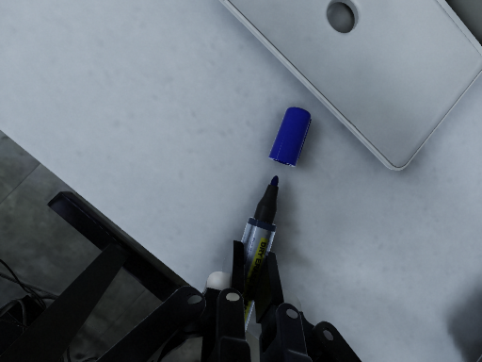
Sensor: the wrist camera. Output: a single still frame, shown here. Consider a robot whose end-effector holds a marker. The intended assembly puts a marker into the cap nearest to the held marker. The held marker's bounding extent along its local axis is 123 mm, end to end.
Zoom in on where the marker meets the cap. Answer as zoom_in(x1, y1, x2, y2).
zoom_in(230, 120, 330, 220)
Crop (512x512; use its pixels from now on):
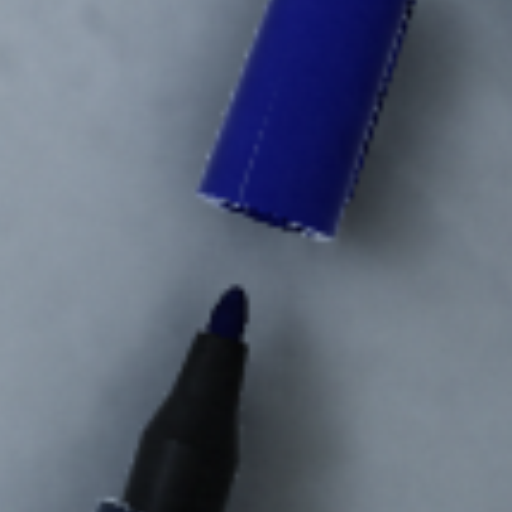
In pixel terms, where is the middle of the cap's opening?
[263, 217]
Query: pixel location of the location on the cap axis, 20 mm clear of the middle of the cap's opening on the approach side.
[211, 367]
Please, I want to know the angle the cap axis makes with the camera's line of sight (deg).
85.9
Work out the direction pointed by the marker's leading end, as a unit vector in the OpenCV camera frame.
[0.30, -0.95, 0.09]
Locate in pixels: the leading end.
[239, 285]
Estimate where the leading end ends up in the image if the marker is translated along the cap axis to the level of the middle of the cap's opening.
[262, 216]
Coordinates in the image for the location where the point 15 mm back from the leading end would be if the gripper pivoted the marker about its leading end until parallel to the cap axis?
[200, 398]
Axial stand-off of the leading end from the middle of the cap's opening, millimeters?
9.1 mm
